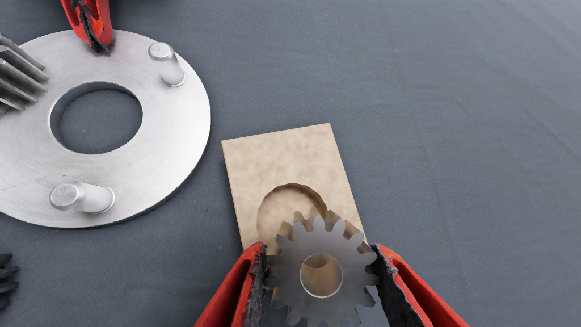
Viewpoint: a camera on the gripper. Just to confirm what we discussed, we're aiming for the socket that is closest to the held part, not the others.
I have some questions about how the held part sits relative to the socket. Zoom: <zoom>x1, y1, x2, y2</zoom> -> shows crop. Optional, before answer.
<zoom>200, 67, 460, 327</zoom>
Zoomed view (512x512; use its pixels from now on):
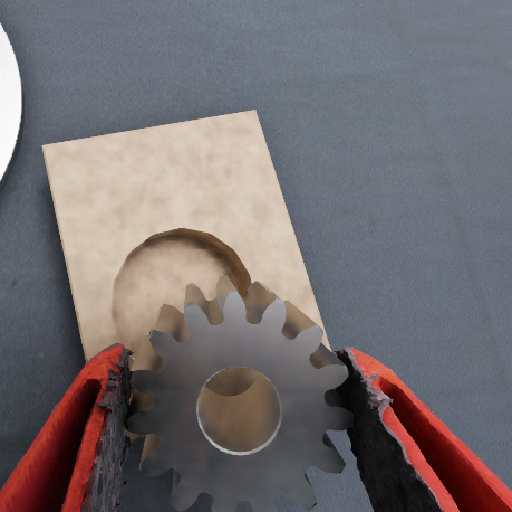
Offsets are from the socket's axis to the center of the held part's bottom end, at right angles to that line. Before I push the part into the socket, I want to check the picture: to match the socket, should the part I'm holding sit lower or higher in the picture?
higher
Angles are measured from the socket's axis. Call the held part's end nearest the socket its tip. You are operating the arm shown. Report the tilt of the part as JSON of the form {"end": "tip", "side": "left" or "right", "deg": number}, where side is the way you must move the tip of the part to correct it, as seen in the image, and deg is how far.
{"end": "tip", "side": "left", "deg": 14}
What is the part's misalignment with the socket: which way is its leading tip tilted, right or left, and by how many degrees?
Right, 14 degrees
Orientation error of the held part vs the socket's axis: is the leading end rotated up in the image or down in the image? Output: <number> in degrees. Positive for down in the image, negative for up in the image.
-10
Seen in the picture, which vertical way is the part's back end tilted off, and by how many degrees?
Down, 10°
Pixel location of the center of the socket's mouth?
[185, 301]
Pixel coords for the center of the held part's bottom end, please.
[227, 363]
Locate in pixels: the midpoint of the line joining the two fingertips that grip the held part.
[230, 374]
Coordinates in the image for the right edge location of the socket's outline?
[255, 301]
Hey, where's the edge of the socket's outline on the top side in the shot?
[185, 228]
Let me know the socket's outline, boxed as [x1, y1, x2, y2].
[111, 228, 254, 381]
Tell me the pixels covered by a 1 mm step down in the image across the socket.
3.5
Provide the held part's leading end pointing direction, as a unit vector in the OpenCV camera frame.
[0.03, 0.08, 1.00]
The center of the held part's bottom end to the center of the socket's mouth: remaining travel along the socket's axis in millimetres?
Hard to tell from nearly end-on: roughly 10 to 23 mm. A look from the side would settle it.
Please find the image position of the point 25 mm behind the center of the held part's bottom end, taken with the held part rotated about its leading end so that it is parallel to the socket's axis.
[270, 384]
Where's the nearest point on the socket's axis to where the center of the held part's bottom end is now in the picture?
[203, 302]
